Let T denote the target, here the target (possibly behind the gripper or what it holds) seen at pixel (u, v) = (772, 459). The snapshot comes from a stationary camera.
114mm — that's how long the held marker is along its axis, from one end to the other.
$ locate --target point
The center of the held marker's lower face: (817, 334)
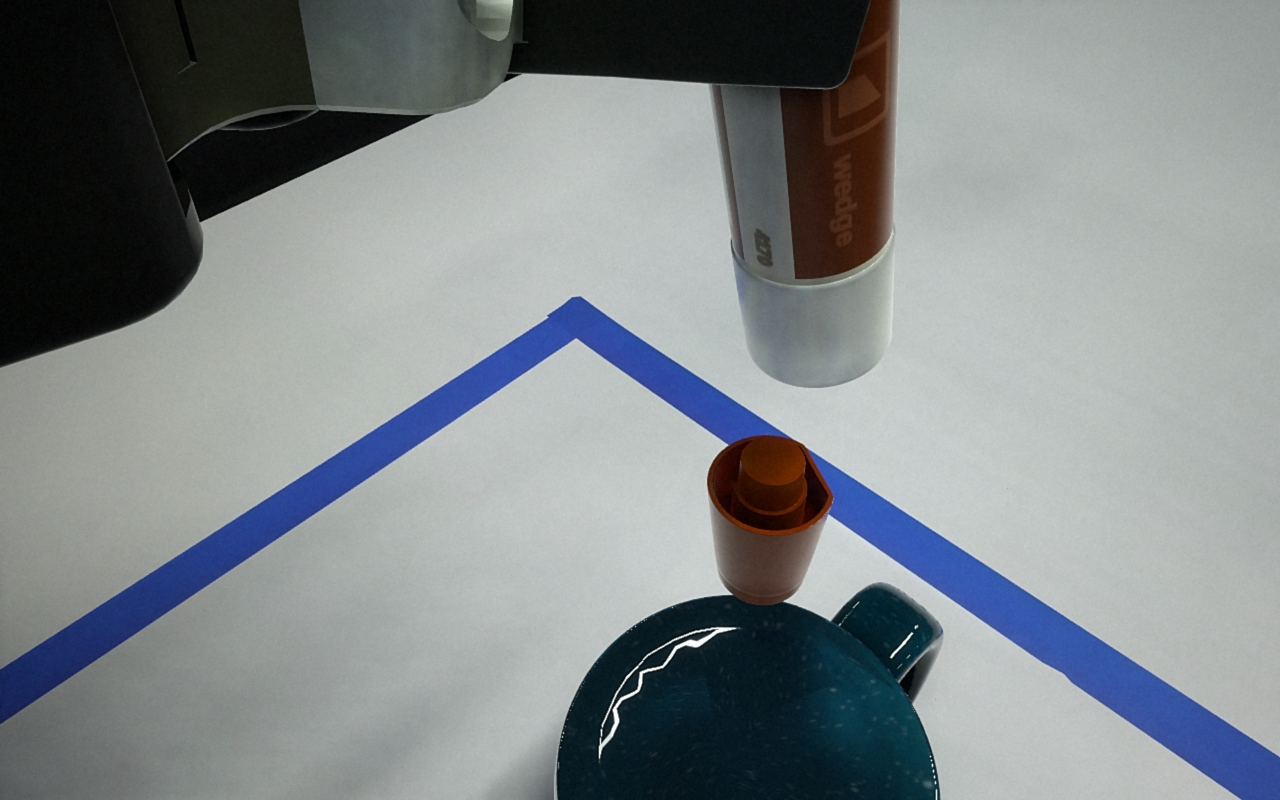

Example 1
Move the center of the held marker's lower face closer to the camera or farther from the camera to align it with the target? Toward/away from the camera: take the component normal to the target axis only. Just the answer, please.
Closer
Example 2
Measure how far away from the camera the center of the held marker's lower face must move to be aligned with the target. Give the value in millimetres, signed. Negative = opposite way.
-1.9
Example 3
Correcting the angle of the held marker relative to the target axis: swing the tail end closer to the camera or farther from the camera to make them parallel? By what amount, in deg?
5° farther
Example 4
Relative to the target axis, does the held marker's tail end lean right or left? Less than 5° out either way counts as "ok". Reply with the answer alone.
Left
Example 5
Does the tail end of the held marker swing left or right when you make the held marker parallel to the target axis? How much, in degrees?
8° right
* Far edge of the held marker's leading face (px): (822, 284)
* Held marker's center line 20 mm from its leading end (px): (809, 205)
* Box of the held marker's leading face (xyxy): [745, 285, 891, 389]
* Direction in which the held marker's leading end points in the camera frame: [0.20, 0.63, 0.75]
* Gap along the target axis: 23.0 mm
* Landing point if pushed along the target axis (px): (799, 453)
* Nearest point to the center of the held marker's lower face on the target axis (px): (786, 341)
